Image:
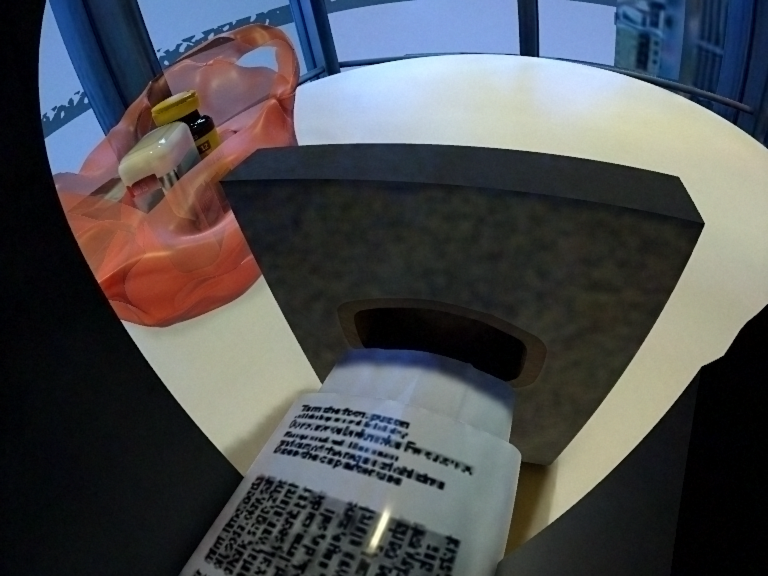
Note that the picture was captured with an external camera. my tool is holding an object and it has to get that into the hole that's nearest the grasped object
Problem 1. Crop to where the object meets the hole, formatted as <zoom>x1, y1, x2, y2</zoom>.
<zoom>270, 196, 650, 576</zoom>
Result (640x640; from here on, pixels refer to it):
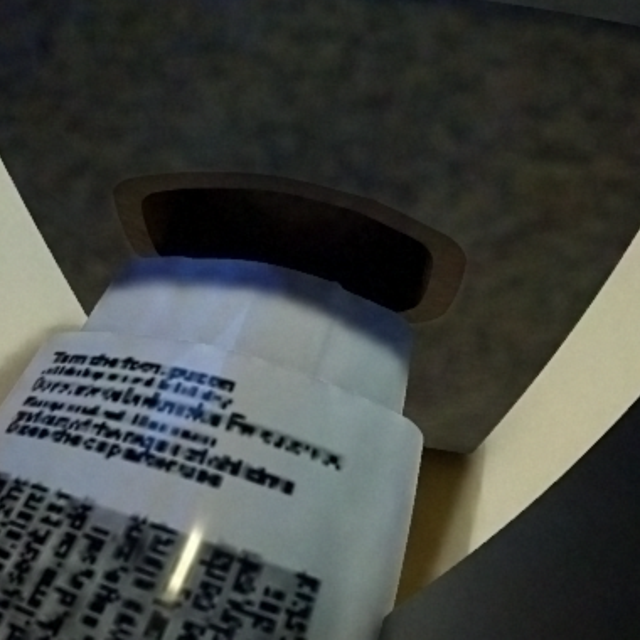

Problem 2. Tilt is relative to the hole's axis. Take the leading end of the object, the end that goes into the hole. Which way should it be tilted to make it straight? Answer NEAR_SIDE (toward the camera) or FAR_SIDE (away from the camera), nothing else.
NEAR_SIDE

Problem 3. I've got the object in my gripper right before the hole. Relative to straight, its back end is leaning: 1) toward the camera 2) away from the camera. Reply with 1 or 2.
1

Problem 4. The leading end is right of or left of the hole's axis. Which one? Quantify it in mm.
right, 0.1 mm

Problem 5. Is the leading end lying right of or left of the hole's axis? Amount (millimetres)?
right, 0.1 mm

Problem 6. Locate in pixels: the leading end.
(259, 330)

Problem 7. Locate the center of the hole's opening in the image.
(282, 256)

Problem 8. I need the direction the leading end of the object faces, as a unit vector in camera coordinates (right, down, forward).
[0.34, -0.54, 0.77]

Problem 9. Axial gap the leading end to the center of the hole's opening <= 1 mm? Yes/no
no

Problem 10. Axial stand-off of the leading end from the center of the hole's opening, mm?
12.4 mm

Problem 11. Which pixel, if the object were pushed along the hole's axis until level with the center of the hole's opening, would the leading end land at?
(283, 255)

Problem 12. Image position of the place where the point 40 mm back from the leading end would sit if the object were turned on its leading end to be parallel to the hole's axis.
(150, 627)
